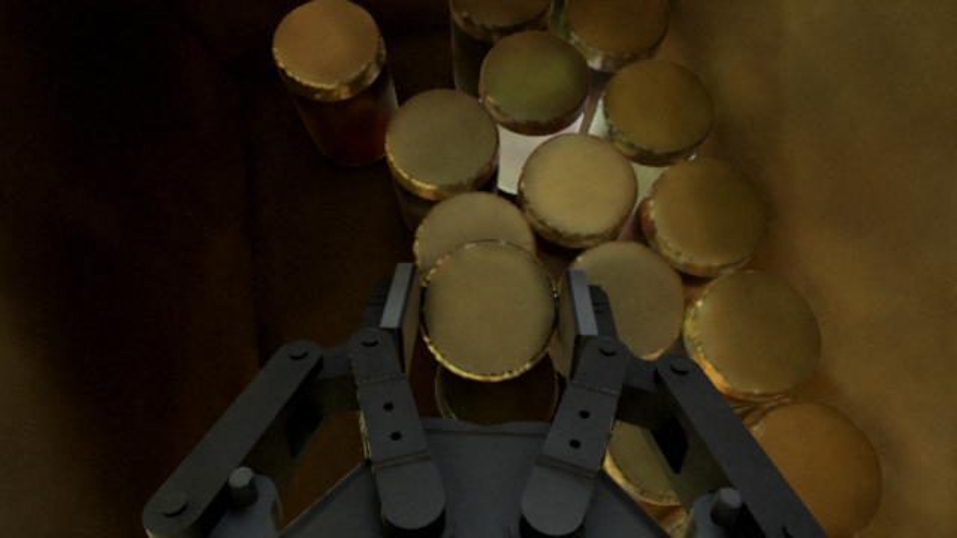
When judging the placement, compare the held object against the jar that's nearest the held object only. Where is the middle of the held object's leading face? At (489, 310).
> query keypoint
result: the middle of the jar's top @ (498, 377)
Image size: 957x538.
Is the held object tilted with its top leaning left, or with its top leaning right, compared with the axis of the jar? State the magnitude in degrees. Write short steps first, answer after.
Lower end at (489, 310)
10 mm back along its center line: (489, 308)
If it were straight, that would be at (489, 303)
The difference has a component of 0.4 px left
At about 2.86 px/mm, that's 0.4 / 2.86 = 0.1 mm
Its top leans asin(0.1 / 10) = 1° that way, so its lower end points right
Answer: 1 deg left
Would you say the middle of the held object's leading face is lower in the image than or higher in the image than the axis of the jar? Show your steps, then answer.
Lower end at (489, 310), jar at (498, 377)
Gap along the axis ≈ 14.3 mm
Pushed straight on, it lands at (488, 319)
Its miss has a component of 57.9 px up in the image
Scale that way ≈ 2.59 px/mm
Offset = 57.9 / 2.59 = 22.4 mm
Answer: higher
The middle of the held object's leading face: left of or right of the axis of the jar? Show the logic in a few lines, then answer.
Lower end at (489, 310), jar at (498, 377)
Gap along the axis ≈ 14.3 mm
Pushed straight on, it lands at (488, 319)
Its miss has a component of 9.6 px left
Scale that way ≈ 2.61 px/mm
Offset = 9.6 / 2.61 = 3.7 mm
Answer: left
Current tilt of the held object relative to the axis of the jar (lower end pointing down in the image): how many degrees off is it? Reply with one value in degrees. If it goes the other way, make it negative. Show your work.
Lower end at (489, 310)
10 mm back along its center line: (489, 308)
If it were straight, that would be at (489, 303)
The difference has a component of 4.4 px down in the image
At about 2.77 px/mm, that's 4.4 / 2.77 = 1.6 mm
Its top leans asin(1.6 / 10) = 9° that way, so its lower end points up in the image
Answer: -9
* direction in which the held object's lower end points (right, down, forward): [0.01, 0.16, 0.99]
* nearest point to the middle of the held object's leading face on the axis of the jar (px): (499, 372)
